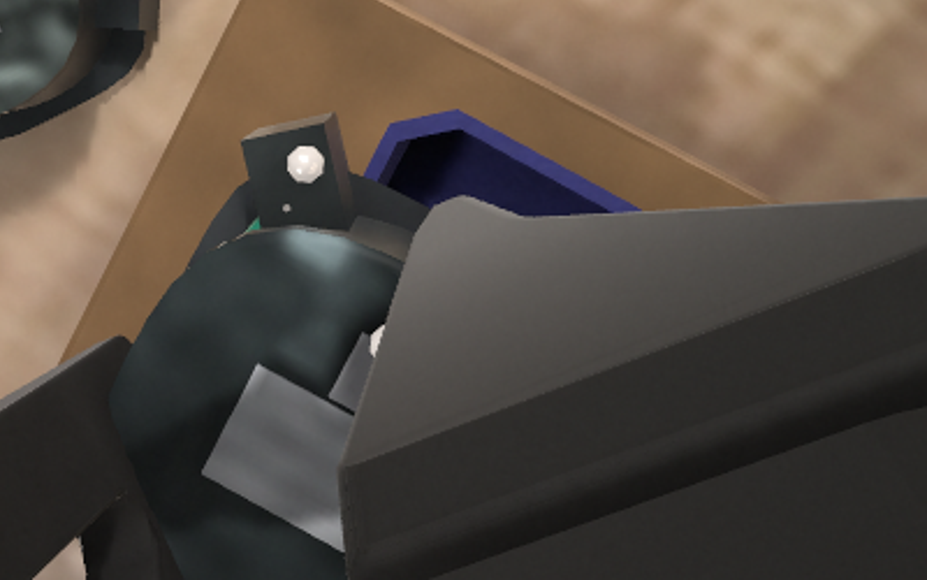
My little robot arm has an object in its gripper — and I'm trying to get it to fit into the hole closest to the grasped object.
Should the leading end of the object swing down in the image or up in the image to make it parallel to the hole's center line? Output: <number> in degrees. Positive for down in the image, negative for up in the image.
4
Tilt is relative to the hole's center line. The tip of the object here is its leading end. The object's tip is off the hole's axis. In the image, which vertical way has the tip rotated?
Up
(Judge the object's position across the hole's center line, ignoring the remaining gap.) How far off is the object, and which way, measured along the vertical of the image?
4.0 mm toward the top
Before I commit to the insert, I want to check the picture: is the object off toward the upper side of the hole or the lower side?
It's off toward the upper side in the picture.
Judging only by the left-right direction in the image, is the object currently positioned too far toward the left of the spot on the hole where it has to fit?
Yes
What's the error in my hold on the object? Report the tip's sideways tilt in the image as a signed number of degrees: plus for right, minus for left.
-4°
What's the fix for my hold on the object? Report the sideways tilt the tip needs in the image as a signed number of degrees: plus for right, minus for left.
4°
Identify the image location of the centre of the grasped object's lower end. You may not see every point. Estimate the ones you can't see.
(366, 368)
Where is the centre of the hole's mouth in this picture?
(482, 334)
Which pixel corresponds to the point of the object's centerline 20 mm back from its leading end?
(340, 447)
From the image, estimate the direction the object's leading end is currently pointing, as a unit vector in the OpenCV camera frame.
[0.15, -0.11, 0.98]
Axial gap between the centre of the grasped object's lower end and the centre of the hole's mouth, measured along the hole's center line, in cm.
Hard to tell from nearly end-on: about 2.40 to 4.10 cm. A look from the side would help.
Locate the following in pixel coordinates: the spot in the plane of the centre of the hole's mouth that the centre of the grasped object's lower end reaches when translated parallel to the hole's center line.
(419, 297)
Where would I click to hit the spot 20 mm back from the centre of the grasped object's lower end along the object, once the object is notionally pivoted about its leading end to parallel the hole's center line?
(322, 429)
